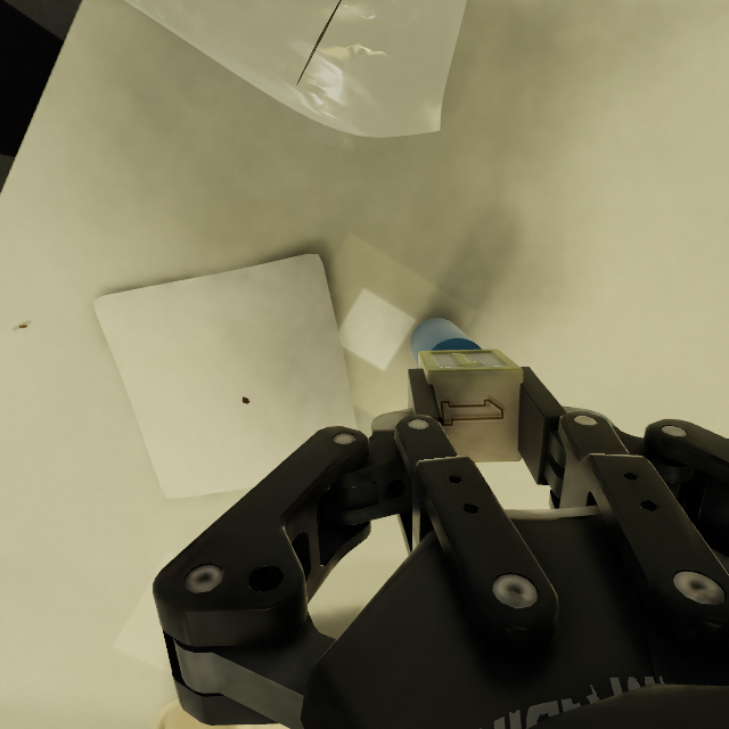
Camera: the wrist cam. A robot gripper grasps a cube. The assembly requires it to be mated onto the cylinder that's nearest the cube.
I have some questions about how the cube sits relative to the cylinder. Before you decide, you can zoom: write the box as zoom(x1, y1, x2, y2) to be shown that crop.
zoom(370, 270, 540, 440)
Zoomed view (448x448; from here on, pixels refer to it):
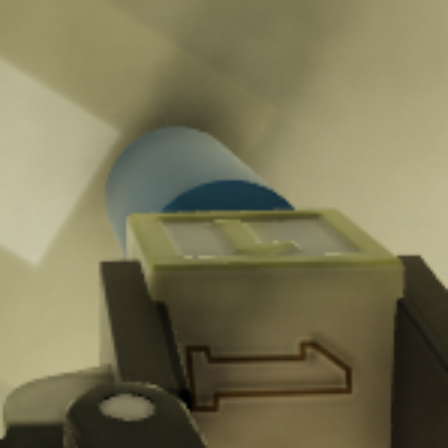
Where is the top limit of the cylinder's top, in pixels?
[231, 179]
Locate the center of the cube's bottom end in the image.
[233, 317]
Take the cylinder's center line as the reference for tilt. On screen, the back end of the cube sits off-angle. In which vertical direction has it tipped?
Up
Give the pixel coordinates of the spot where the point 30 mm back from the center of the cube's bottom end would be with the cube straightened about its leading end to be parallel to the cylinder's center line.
[283, 391]
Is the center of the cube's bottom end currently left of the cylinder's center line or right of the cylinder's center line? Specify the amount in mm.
left, 5.5 mm
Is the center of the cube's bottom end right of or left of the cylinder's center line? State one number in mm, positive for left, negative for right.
5.5
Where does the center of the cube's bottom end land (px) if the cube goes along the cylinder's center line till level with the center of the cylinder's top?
[194, 257]
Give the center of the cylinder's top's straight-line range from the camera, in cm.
22.2 cm
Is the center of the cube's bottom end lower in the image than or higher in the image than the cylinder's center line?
higher
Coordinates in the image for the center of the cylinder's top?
[227, 266]
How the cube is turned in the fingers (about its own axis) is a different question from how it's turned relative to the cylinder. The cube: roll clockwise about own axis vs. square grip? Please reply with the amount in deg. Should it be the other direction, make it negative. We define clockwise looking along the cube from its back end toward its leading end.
-1
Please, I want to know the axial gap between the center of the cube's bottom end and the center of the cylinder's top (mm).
33.6 mm
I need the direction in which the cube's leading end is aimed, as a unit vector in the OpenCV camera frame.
[0.01, -0.21, 0.98]
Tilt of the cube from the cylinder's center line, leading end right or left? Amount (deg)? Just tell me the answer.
right, 1°
